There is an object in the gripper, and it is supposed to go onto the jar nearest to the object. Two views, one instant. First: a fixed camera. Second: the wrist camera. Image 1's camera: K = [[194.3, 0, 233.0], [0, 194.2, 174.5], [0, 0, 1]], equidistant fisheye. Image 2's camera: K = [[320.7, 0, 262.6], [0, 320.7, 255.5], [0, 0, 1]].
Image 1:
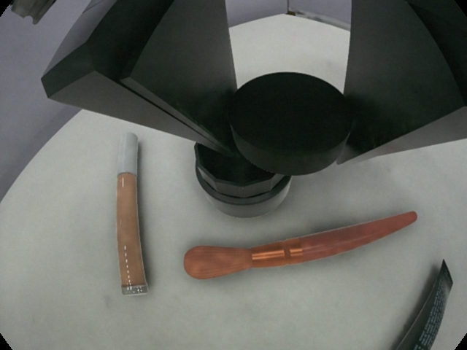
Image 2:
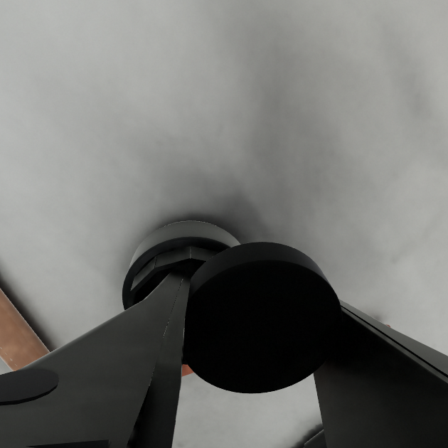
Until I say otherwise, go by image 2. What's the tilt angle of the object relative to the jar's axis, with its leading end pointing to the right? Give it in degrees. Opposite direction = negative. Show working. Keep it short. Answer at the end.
Leading end at [257, 308]
10 mm back along its center line: [261, 328]
If it were straight, that would be at [263, 328]
The difference has a component of 2.1 px to the left
At about 3.4 px/mm, that's 2.1 / 3.4 = 0.6 mm
Its back end leans asin(0.6 / 10) = 3° that way, so its leading end points to the right
Answer: +3
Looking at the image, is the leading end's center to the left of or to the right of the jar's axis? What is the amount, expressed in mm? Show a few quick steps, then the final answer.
Leading end at [257, 308], jar at [192, 316]
Gap along the axis ≈ 4.3 mm
Pushed straight on, it lands at [255, 301]
Its miss has a component of 63.8 px to the right
Scale that way ≈ 3.08 px/mm
Offset = 63.8 / 3.08 = 20.7 mm
Answer: right, 20.7 mm
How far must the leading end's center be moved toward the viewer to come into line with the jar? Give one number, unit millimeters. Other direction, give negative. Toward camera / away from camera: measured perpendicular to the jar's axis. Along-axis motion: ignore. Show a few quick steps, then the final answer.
Image 2: leading end at [257, 308], jar at [192, 316]
Image 1: leading end at [289, 126], jar at [242, 143]
Let g be the gap along the axis, d the offset away from image 2's camera, and s the offset to the right in image 2
s ≈ 20.7 mm
In image 2 it looks -1.3 mm out along the axis: 0.58 g + 0.81 d - 0.14 s = -1.3
In image 1 it looks 4.6 mm out along the axis: 0.66 g - 0.75 d + 0.04 s = 4.6
Solving: g = 4.4 mm, d = -1.2 mm
Answer: -1.2
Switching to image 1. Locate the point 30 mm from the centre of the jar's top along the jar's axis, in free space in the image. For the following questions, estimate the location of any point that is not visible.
[233, 80]
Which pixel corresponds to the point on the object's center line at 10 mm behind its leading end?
[290, 108]
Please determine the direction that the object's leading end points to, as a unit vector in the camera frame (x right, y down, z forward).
[0.18, 0.50, 0.85]
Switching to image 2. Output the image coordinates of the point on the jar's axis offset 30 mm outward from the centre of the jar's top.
[194, 389]
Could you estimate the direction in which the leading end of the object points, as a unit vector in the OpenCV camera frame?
[-0.14, -0.44, 0.89]
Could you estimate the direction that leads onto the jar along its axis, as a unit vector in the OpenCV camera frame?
[-0.20, -0.42, 0.88]
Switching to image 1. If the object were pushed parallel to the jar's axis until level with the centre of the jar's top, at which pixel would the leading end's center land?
[288, 133]
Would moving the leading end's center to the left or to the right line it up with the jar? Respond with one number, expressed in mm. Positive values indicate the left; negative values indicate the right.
+19.8
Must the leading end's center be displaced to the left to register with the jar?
yes
